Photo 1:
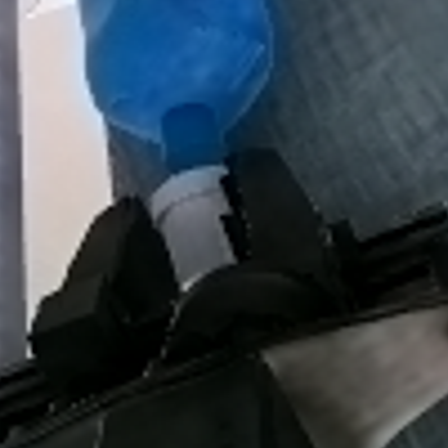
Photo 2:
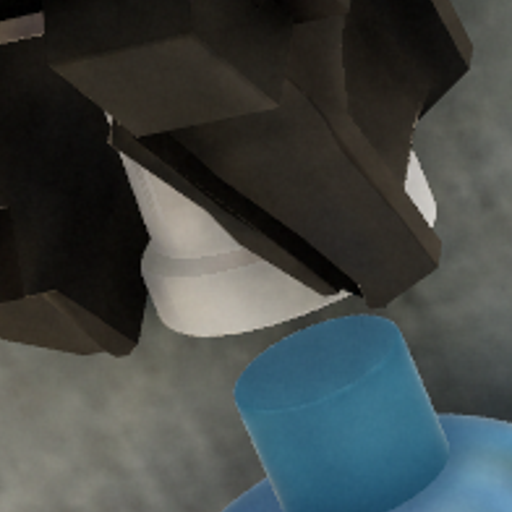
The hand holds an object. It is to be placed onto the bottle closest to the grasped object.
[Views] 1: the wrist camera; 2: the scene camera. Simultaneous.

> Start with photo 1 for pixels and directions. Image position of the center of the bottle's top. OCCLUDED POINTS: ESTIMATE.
(195, 161)
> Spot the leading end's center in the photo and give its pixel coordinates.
(202, 193)
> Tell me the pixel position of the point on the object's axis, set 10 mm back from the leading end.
(211, 230)
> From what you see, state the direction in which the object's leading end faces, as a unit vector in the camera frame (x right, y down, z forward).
[-0.22, -0.80, 0.56]
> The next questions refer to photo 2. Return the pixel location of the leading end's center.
(300, 266)
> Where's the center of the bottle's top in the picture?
(315, 360)
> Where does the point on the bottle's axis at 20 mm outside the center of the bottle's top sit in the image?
(229, 162)
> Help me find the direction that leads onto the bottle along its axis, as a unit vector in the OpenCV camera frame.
[0.35, 0.85, 0.40]
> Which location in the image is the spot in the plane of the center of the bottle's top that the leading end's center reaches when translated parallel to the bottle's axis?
(333, 344)
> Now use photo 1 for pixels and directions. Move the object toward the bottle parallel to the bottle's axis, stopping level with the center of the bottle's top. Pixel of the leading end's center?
(197, 166)
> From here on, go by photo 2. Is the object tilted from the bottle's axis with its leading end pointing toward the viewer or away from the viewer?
toward
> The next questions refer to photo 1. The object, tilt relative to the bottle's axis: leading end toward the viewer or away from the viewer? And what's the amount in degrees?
3° toward
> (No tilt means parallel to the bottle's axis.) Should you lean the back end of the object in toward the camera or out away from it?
toward
